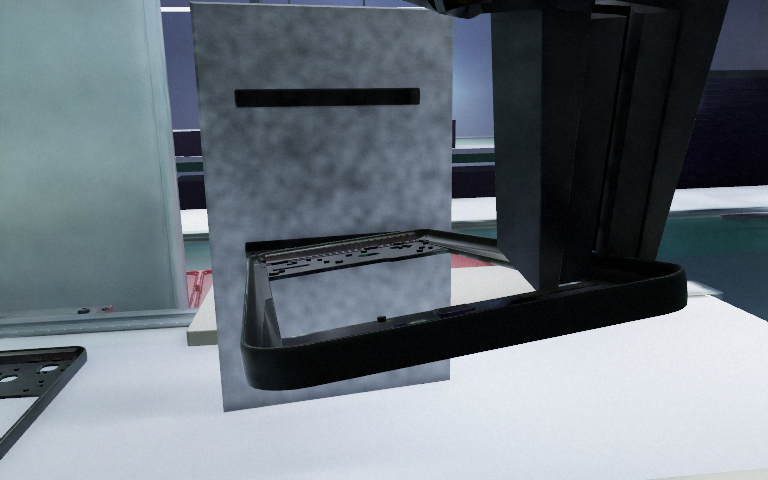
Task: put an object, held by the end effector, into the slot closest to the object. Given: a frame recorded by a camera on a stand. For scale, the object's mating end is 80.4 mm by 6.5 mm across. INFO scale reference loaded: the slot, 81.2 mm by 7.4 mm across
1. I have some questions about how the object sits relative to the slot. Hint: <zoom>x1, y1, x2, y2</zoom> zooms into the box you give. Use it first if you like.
<zoom>290, 20, 750, 480</zoom>
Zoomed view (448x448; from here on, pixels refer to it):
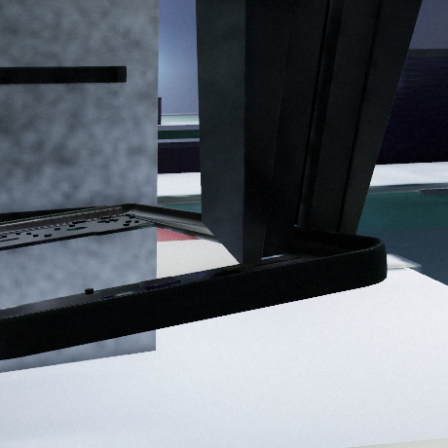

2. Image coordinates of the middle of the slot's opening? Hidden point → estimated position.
(45, 217)

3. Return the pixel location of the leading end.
(49, 221)

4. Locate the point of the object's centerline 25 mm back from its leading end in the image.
(58, 226)

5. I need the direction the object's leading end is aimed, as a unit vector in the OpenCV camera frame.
[-0.22, -0.06, 0.97]

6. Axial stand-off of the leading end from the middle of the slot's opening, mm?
9.0 mm

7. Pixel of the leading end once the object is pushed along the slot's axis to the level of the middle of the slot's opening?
(45, 217)

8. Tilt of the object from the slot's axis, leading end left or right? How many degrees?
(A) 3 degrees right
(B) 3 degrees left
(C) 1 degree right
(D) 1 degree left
A

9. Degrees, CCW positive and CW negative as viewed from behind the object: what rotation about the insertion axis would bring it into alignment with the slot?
-5°

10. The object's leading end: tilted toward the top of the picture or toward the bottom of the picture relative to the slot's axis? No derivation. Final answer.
down
